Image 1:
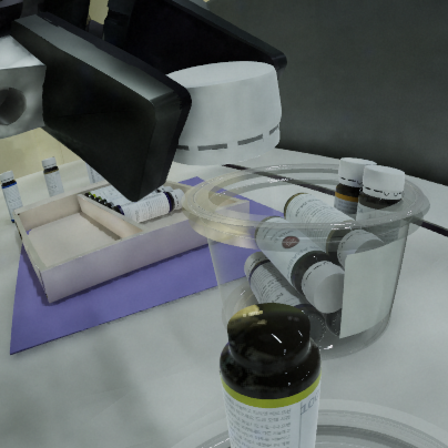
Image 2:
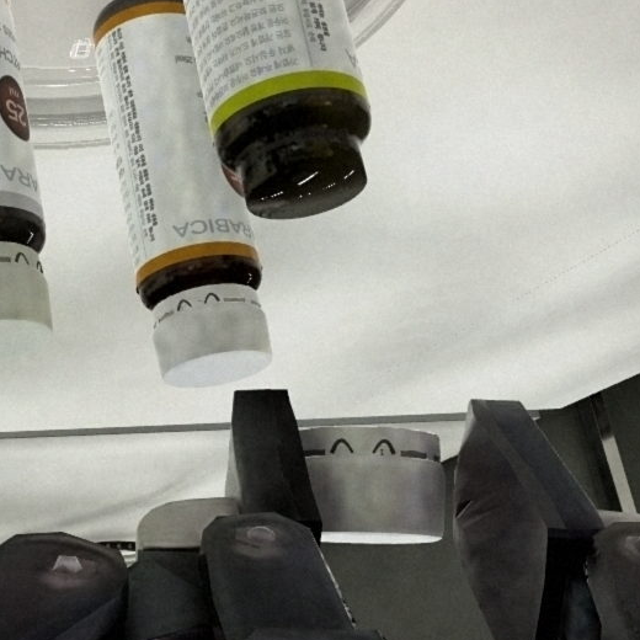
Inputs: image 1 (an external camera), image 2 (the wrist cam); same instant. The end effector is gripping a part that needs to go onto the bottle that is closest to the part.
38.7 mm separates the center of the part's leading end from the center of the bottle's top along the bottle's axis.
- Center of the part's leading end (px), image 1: (222, 143)
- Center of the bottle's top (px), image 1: (268, 324)
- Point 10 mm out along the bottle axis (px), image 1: (266, 283)
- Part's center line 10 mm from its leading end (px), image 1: (214, 91)
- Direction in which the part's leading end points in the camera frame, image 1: [0.15, 0.68, 0.72]
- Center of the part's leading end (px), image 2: (360, 436)
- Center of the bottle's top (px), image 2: (306, 193)
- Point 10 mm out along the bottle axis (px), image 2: (321, 255)
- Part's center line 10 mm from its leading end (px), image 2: (361, 511)
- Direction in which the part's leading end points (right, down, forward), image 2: [0.03, -0.97, 0.22]
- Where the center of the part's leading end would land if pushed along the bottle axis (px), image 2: (300, 177)
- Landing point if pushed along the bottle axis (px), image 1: (242, 321)
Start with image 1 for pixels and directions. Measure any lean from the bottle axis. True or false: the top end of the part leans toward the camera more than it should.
True
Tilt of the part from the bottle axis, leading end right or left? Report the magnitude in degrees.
Right, 1°
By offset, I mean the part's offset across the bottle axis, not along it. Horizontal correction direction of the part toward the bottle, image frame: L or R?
R
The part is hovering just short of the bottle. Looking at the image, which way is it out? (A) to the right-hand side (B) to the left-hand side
B
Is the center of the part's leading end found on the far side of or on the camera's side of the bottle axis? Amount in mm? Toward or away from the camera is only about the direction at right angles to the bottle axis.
Far side, 2.0 mm
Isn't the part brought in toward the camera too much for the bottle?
No
